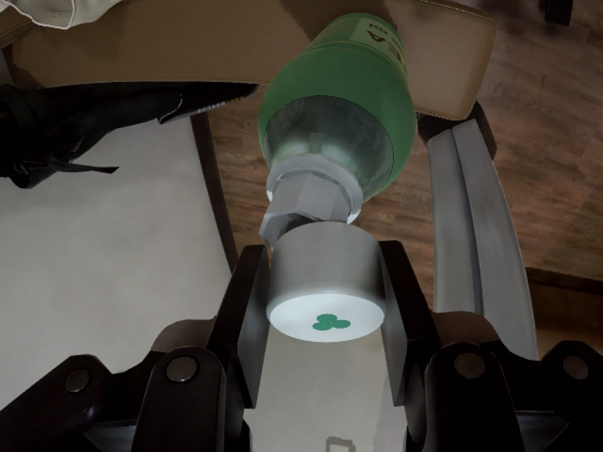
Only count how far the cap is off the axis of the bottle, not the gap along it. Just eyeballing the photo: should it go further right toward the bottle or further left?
It should go further left.

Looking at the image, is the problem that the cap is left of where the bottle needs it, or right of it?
It's right of it.

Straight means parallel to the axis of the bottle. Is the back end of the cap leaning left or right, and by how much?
Right, 12°

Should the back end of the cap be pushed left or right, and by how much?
Left, 12°

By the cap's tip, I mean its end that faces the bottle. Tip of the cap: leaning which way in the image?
Left

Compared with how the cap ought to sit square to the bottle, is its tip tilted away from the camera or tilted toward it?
Away from the camera
